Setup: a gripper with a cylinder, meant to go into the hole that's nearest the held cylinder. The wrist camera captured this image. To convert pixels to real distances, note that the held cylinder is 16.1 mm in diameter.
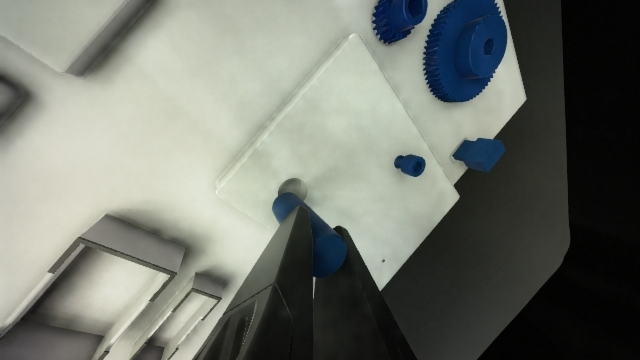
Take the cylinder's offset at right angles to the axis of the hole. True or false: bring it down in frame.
False
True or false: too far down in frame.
True
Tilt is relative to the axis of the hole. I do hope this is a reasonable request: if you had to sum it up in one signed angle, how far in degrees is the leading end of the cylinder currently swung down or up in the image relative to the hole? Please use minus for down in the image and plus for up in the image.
-4°
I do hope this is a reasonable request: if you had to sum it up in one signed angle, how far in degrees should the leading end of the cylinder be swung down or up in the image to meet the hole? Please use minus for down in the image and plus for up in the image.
+4°
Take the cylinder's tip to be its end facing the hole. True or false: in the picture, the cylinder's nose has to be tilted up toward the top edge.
True
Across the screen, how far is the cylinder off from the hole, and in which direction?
4.6 mm to the left
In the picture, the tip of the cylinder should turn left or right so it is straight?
right
